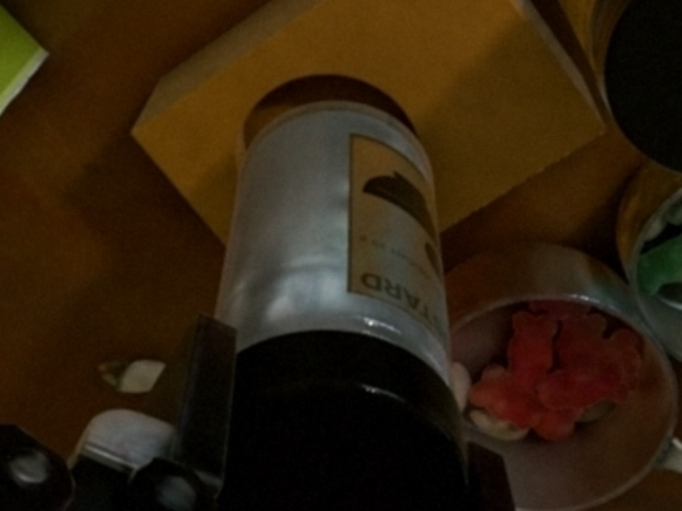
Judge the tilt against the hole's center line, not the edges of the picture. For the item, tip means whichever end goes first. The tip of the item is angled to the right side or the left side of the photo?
It is angled to the left side.

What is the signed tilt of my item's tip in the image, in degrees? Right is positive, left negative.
-2°

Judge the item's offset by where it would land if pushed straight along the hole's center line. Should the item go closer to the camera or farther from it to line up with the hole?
Farther

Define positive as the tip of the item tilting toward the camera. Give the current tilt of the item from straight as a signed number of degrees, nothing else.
7

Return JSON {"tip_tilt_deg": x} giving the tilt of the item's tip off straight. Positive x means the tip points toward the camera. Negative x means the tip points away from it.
{"tip_tilt_deg": 7}

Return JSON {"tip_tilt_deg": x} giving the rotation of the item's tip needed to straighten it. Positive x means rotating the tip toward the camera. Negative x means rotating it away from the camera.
{"tip_tilt_deg": -7}

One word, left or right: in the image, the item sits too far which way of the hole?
right

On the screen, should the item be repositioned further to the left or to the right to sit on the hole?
It should be repositioned further to the left.

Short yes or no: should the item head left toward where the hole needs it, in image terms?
Yes
